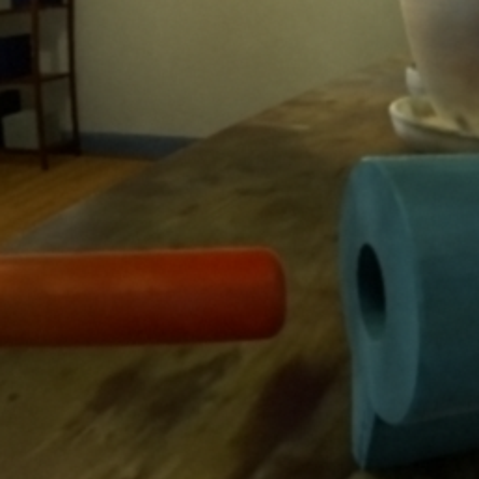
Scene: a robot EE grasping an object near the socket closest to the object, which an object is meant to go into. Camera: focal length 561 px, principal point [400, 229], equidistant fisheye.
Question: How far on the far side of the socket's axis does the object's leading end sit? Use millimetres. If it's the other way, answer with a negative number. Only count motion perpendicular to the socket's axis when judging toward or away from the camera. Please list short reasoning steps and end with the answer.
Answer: Leading end at [284, 292], socket at [370, 292]
Gap along the axis ≈ 12.4 mm
Pushed straight in, it lands at [375, 283]
Its miss has a component of 5.9 px nearer to the camera
Scale that way ≈ 1.98 px/mm
Offset = 5.9 / 1.98 = 3.0 mm
Answer: -3.0

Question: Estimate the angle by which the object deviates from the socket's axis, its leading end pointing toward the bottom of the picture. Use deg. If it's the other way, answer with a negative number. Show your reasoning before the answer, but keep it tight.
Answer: Leading end at [284, 292]
30 mm back along its center line: [57, 300]
If it were straight, that would be at [58, 311]
The difference has a component of 10.4 px toward the top of the picture
At about 7.89 px/mm, that's 10.4 / 7.89 = 1.3 mm
Its tail end leans asin(1.3 / 30) = 2° that way, so its leading end points toward the bottom of the picture
Answer: 2

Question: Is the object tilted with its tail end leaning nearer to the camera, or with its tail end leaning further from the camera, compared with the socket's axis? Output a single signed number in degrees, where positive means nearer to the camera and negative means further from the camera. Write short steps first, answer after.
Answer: If it were straight, the object would be seen about 83° from end-on
It's seen about 82° from end-on
Its tail end leans 83 - 82 = 1° nearer to the camera, so its leading end points further from the camera
Answer: 1
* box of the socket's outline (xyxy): [356, 243, 386, 342]
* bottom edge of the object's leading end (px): [286, 335]
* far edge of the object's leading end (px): [278, 293]
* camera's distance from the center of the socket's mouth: 7.9 cm
